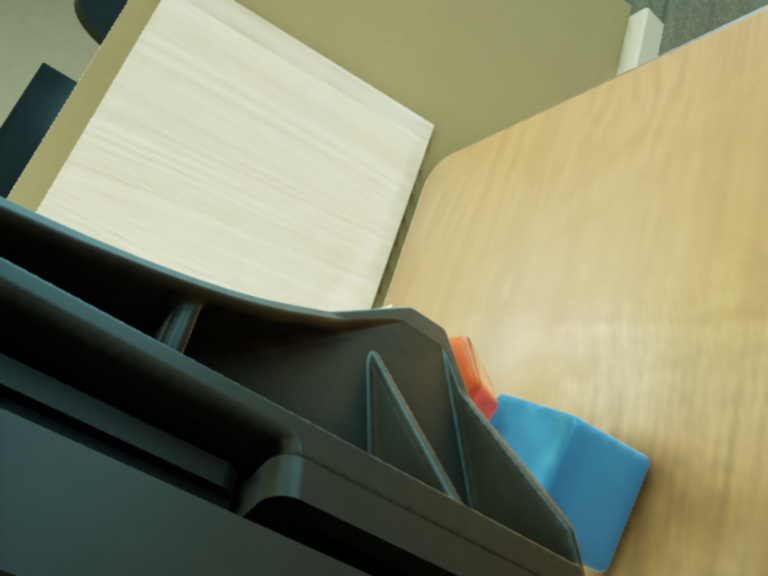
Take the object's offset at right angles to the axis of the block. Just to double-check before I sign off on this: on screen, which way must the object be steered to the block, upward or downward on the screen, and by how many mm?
Downward, 7.9 mm
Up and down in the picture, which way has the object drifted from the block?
Up
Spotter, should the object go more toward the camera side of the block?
Yes
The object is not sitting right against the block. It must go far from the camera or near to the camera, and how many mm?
Near to the camera, by 12.2 mm.
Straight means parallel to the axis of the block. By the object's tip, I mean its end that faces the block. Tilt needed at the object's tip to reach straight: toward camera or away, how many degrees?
Toward, 4°
